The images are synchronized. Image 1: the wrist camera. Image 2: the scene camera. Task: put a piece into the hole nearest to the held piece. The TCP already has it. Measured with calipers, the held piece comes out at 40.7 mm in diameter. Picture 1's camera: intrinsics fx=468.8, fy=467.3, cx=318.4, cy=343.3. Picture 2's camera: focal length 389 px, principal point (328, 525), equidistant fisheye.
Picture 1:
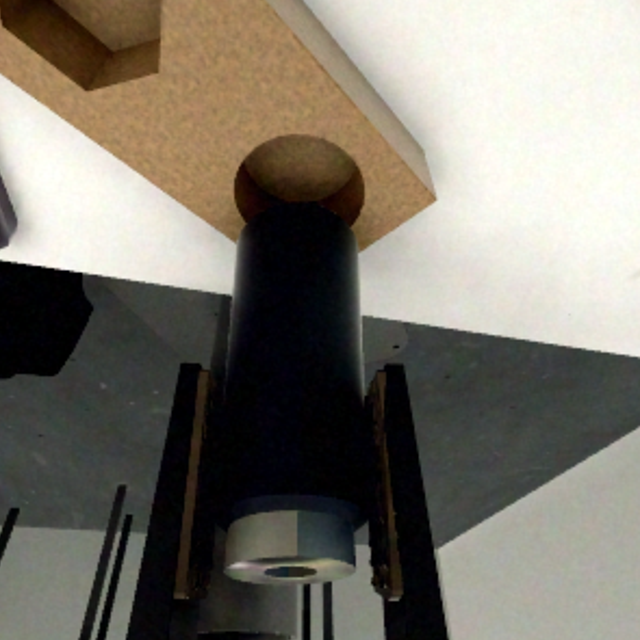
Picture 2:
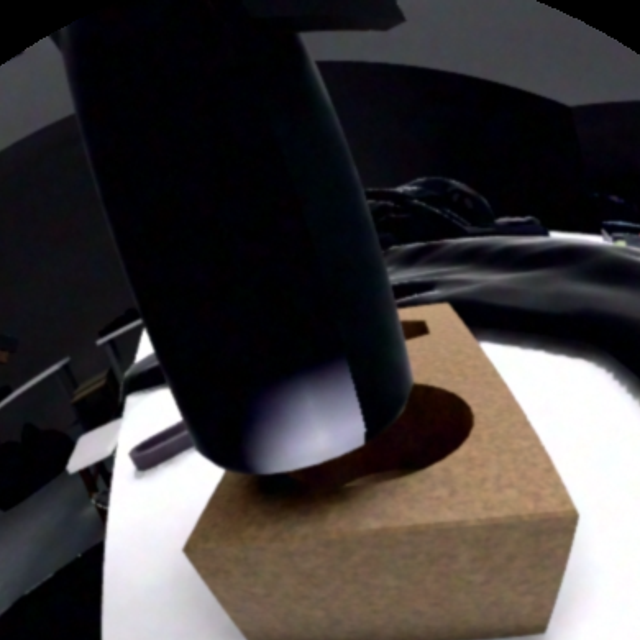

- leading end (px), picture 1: (297, 248)
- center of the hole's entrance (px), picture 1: (299, 197)
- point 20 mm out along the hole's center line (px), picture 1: (298, 236)
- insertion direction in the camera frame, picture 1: [-0.01, -0.79, 0.61]
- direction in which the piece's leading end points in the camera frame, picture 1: [-0.02, -0.80, 0.60]
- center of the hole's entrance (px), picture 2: (370, 423)
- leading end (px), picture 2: (303, 412)
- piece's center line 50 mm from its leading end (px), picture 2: (213, 145)
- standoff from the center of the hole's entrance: 9.3 mm
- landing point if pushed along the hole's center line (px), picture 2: (317, 453)
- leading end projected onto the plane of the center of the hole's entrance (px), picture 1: (298, 230)

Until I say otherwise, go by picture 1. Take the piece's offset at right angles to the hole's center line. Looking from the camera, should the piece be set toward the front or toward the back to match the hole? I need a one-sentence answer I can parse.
It should be set toward the front.

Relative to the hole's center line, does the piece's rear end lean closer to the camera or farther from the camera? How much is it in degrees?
farther, 1°
